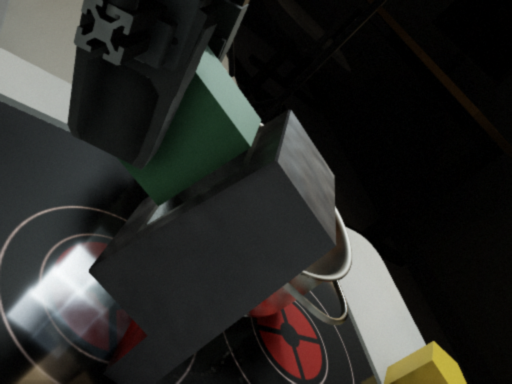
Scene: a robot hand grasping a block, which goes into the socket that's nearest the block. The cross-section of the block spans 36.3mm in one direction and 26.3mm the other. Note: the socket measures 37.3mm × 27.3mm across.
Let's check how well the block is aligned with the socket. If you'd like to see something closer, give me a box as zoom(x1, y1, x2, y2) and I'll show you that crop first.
zoom(80, 10, 330, 260)
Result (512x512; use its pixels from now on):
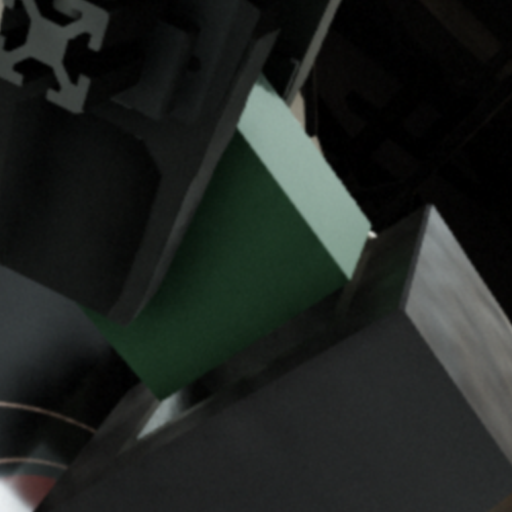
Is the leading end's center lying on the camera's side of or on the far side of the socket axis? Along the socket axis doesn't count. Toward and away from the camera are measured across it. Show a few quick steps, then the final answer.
Leading end at (270, 311), socket at (248, 348)
Gap along the axis ≈ 3.2 mm
Pushed straight in, it lands at (282, 327)
Its miss has a component of 3.2 px towards the camera
Scale that way ≈ 1.3 px/mm
Offset = 3.2 / 1.3 = 2.5 mm
Answer: Camera's side
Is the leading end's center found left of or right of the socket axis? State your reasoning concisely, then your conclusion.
Leading end at (270, 311), socket at (248, 348)
Gap along the axis ≈ 3.2 mm
Pushed straight in, it lands at (282, 327)
Its miss has a component of 39.1 px right
Scale that way ≈ 6.25 px/mm
Offset = 39.1 / 6.25 = 6.3 mm
Answer: Right
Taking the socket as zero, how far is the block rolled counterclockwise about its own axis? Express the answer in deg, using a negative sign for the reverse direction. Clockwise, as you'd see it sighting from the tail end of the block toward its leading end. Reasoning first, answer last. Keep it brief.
Across its leading end, its midline runs from (185, 366) to (362, 251)
Matched to the socket, that would run from (185, 365) to (362, 252)
So it's rolled about 1° counterclockwise
Answer: 1
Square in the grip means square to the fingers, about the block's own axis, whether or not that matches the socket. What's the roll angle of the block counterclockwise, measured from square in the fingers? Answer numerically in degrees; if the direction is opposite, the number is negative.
2
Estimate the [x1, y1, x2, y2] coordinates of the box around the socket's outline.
[134, 262, 355, 441]
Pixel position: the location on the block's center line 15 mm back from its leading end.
(211, 235)
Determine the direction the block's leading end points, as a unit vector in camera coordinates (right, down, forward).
[0.58, 0.76, 0.29]
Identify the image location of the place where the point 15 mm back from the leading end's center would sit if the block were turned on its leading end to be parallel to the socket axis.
(212, 234)
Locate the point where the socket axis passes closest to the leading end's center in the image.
(236, 332)
